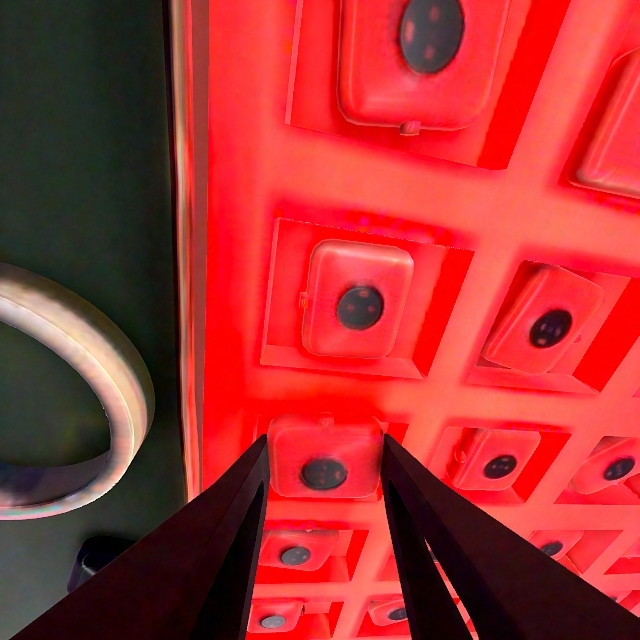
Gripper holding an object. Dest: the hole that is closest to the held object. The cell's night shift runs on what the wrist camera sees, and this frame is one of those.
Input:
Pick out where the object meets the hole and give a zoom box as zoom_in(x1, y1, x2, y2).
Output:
zoom_in(170, 260, 540, 630)
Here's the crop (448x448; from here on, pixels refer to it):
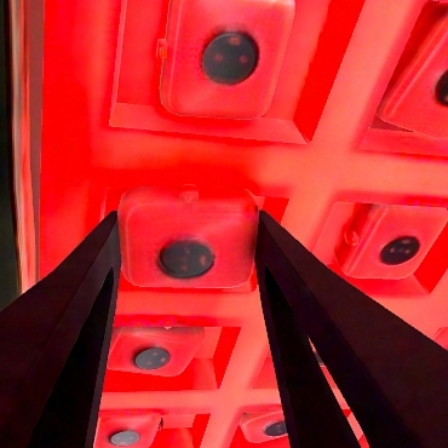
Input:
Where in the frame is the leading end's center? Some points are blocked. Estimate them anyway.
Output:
(187, 227)
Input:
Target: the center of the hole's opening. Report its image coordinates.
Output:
(187, 245)
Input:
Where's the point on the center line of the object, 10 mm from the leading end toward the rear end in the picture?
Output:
(188, 255)
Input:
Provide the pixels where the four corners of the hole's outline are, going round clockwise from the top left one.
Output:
(102, 185), (290, 197), (254, 292), (92, 289)
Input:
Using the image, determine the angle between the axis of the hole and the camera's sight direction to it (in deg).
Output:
51°
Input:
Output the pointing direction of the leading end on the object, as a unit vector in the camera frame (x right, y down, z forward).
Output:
[0.00, -0.37, 0.93]
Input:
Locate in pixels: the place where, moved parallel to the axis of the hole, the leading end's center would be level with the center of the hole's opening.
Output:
(185, 215)
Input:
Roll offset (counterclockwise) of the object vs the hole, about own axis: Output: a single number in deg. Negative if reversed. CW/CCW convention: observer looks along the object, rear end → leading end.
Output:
9
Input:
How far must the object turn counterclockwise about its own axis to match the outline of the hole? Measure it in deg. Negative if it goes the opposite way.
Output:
-9
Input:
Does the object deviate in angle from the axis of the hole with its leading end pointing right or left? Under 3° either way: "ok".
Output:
Right
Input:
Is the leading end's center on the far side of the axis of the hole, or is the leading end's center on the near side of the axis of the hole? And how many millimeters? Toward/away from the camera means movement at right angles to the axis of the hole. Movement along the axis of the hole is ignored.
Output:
Near side, 14 mm
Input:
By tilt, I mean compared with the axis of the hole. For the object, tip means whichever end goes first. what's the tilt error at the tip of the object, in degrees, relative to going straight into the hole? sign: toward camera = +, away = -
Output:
-3°
